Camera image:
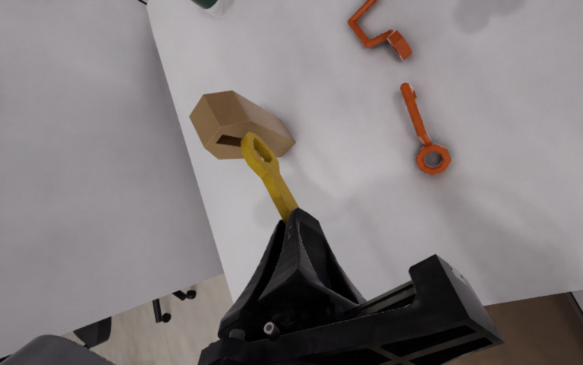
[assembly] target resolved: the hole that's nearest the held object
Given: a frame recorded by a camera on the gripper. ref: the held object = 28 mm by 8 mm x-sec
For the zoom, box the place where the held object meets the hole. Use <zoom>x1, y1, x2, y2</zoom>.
<zoom>200, 80, 360, 240</zoom>
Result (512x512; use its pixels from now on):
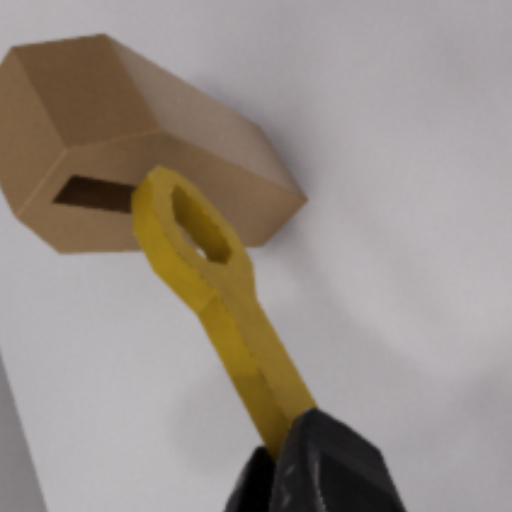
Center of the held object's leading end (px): [157, 178]
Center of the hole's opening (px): [108, 196]
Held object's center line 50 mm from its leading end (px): [244, 338]
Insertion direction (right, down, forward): [-0.49, -0.81, 0.33]
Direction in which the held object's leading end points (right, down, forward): [-0.46, -0.80, 0.39]
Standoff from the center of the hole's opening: 9.8 mm
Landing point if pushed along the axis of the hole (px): [141, 150]
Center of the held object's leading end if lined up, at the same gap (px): [123, 224]
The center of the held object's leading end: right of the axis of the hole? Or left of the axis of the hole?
Right
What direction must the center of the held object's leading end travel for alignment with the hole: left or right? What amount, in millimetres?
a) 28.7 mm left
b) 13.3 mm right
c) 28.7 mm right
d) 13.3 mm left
d
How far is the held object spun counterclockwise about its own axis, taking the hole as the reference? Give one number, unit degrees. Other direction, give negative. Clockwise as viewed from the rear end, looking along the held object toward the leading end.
-1
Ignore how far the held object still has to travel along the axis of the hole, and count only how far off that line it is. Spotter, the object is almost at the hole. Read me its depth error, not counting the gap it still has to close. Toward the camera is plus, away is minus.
+11.3 mm
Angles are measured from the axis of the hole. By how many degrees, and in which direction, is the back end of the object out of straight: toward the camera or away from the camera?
3°, toward the camera
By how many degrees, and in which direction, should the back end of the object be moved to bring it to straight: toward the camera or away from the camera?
3°, away from the camera
